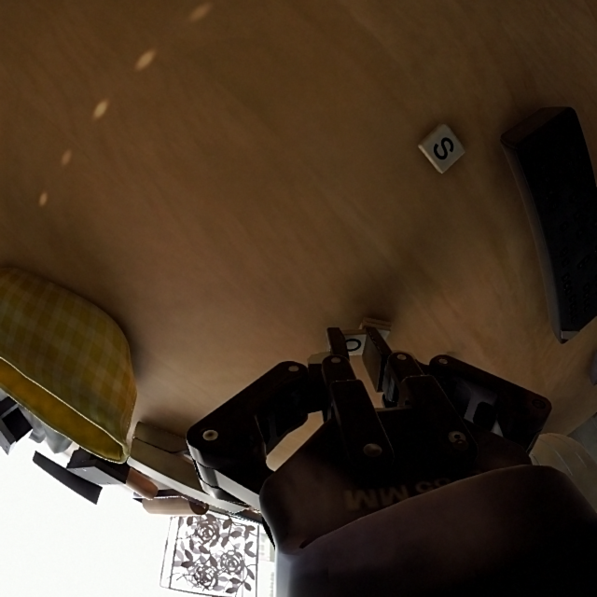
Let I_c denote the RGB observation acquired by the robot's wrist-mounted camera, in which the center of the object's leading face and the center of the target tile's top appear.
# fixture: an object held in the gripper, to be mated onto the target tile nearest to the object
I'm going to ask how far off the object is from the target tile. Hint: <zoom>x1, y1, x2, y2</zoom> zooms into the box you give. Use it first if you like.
<zoom>270, 250, 420, 400</zoom>
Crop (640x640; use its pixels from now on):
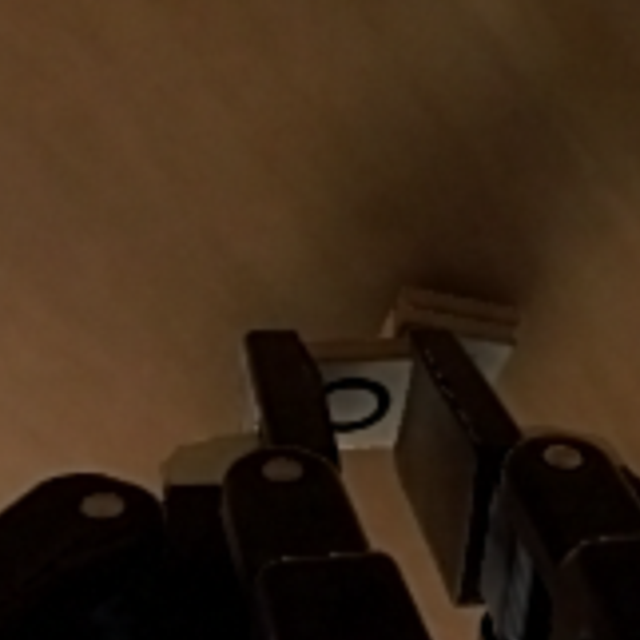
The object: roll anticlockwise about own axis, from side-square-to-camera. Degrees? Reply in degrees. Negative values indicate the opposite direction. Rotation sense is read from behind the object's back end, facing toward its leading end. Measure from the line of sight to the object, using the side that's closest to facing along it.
-15.1
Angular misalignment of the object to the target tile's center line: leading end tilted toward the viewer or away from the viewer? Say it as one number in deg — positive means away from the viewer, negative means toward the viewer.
-5.4
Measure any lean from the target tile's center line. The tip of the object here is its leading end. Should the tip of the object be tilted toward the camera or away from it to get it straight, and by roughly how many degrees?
Away from the camera, 5.4°
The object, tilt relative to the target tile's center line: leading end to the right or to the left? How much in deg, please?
1.9 deg right
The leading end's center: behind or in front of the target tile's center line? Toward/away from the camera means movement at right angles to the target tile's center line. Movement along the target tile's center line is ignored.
In front
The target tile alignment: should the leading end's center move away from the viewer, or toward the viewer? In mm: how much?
7.2 mm away
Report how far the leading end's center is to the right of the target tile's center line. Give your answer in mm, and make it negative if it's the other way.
-12.6
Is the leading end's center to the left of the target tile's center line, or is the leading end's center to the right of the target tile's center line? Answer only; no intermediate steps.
Left
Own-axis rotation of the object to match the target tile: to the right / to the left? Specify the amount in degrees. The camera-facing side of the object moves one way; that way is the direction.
13.8 deg right
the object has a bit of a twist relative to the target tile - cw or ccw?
ccw
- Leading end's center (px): (343, 383)
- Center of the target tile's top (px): (437, 382)
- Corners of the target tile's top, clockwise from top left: (401, 319), (522, 342), (469, 438), (352, 420)
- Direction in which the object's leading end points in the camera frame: [-0.02, -0.63, 0.78]
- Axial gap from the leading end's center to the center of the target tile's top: 2.7 mm
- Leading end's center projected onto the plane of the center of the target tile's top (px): (340, 370)
